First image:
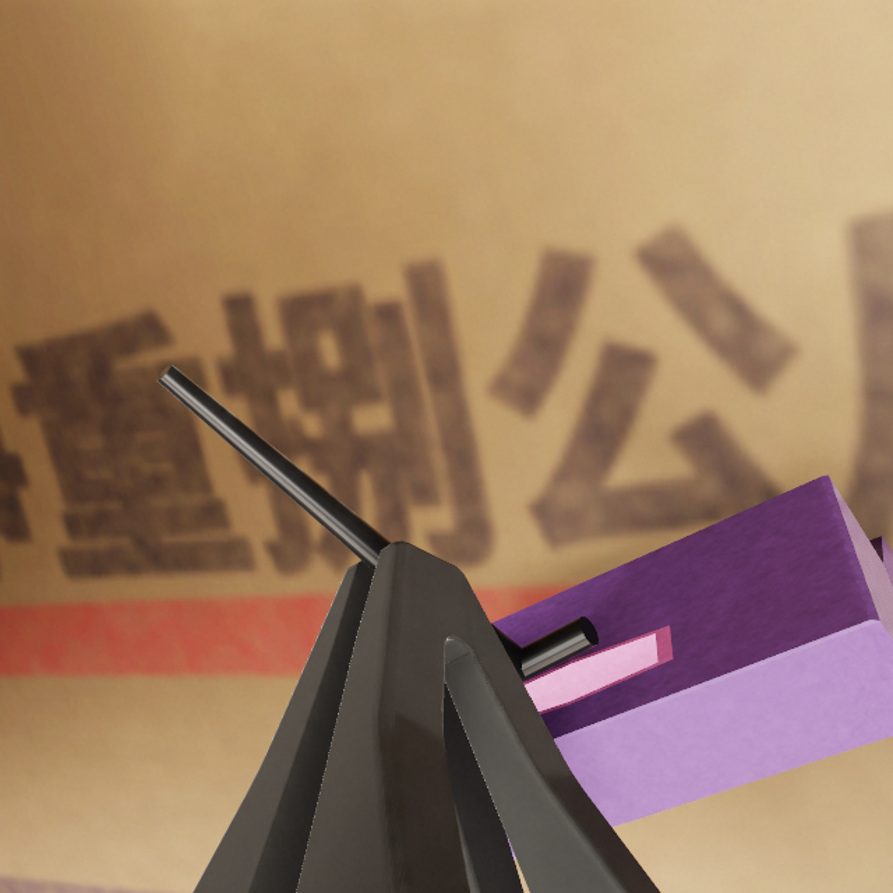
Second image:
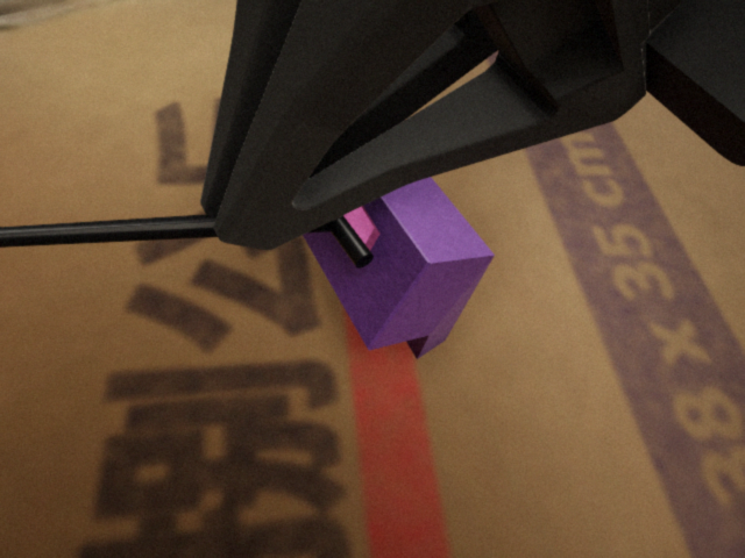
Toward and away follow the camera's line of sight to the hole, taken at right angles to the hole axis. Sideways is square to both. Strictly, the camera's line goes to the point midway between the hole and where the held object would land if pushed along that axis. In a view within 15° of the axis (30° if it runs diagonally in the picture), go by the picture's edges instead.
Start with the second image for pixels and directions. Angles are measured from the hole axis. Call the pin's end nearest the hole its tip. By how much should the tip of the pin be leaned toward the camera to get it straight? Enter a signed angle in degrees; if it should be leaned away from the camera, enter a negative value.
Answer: 7°
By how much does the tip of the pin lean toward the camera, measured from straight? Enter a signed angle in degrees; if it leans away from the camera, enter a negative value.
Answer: -7°
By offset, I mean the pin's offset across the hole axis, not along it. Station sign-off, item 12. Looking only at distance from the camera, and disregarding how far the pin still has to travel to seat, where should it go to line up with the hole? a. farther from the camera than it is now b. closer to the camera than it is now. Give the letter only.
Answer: a
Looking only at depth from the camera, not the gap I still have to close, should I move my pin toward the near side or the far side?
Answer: Toward the far side.
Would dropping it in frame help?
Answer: No
